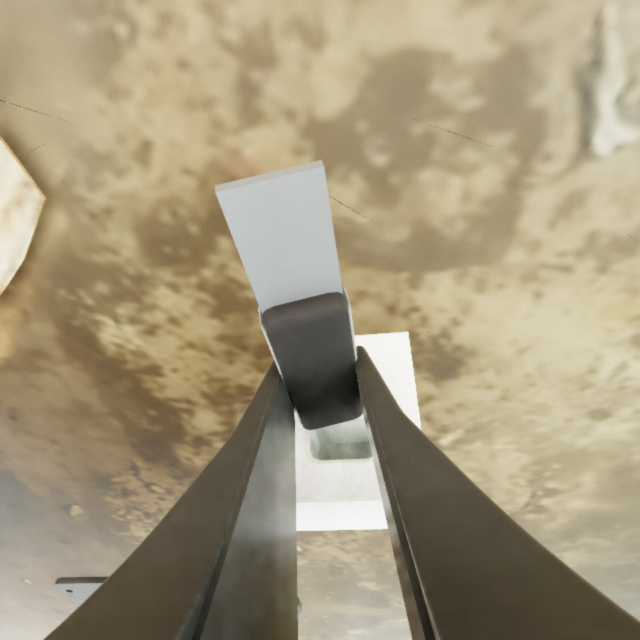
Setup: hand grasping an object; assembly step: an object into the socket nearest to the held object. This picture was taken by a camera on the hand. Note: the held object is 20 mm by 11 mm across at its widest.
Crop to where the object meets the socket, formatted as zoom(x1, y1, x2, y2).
zoom(170, 210, 440, 480)
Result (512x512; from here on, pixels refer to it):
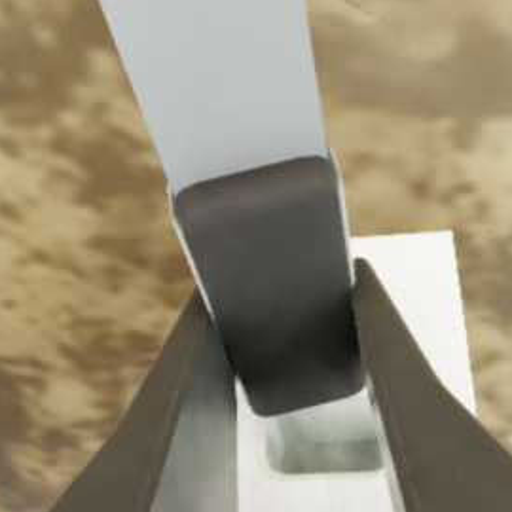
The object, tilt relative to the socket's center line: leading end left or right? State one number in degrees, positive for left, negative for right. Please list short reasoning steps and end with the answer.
Leading end at (306, 384)
50 mm back along its center line: (256, 195)
If it were straight, that would be at (254, 194)
The difference has a component of 1.5 px right
At about 8.44 px/mm, that's 1.5 / 8.44 = 0.2 mm
Its tail end leans asin(0.2 / 50) = 0° that way
So: 0
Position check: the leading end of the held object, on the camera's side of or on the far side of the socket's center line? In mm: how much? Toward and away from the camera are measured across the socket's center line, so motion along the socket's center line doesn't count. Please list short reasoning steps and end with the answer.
Leading end at (306, 384), socket at (329, 437)
Gap along the axis ≈ 4.5 mm
Pushed straight in, it lands at (309, 396)
Its miss has a component of 44.6 px away from the camera
Scale that way ≈ 5.64 px/mm
Offset = 44.6 / 5.64 = 7.9 mm
So: Far side, 7.9 mm
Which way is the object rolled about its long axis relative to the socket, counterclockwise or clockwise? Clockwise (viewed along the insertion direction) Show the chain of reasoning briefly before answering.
Across its leading end, its midline runs from (253, 397) to (359, 370)
Matched to the socket, that would run from (252, 386) to (360, 381)
So it's rolled about 12° counterclockwise
So: Counterclockwise
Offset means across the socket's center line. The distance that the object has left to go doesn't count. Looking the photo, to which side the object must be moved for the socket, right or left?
Right
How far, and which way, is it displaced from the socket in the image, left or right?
1.5 mm left
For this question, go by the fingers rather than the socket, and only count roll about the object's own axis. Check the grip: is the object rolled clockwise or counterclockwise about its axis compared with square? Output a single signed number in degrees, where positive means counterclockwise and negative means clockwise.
7
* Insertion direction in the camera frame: [0.14, 0.61, 0.78]
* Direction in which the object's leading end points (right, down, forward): [0.14, 0.61, 0.78]
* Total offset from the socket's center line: 8.1 mm
